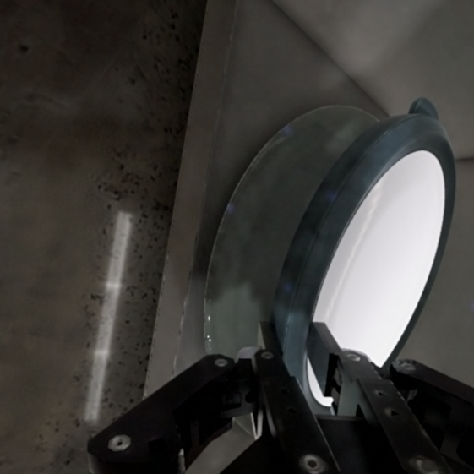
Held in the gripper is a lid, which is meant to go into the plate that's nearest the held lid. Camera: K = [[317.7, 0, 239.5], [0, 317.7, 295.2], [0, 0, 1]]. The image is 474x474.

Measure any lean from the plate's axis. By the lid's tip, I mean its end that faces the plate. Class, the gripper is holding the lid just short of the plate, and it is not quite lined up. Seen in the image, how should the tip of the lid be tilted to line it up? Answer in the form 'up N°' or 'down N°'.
down 7°

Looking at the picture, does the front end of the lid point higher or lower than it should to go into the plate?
higher

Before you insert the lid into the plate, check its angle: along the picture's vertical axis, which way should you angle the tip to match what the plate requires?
Down

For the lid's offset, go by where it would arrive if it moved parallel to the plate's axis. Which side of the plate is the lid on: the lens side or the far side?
the lens side

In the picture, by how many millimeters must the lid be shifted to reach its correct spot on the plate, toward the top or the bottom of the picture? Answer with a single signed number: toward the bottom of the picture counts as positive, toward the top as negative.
+11 mm

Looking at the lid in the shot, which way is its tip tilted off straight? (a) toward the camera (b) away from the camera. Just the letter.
a

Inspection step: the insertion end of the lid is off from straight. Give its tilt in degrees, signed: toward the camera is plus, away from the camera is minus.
6°

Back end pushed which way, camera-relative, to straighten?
Toward the camera.
